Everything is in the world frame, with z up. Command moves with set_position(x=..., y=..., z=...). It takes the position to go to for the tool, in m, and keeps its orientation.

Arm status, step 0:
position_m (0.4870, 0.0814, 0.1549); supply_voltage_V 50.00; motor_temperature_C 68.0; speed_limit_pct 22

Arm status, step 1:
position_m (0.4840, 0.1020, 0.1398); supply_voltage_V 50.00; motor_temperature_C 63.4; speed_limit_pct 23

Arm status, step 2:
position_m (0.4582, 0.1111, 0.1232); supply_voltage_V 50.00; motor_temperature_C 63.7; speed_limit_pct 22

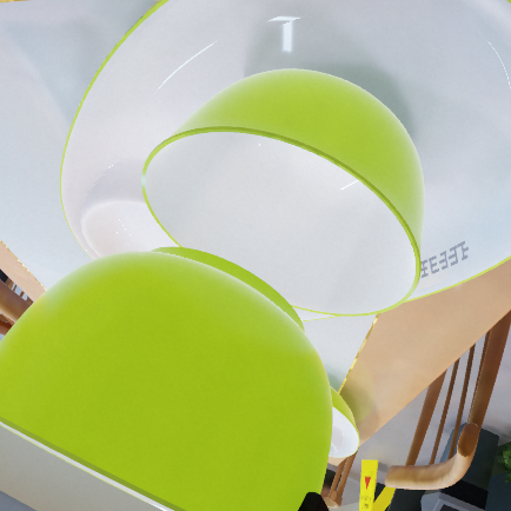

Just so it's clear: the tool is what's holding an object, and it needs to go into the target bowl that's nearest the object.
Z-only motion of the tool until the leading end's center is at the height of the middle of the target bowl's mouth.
set_position(x=0.4582, y=0.1111, z=0.0827)
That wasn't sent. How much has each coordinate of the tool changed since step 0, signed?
(-0.0288, 0.0297, -0.0317)
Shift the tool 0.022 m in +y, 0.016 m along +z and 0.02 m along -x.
set_position(x=0.4382, y=0.1331, z=0.1392)
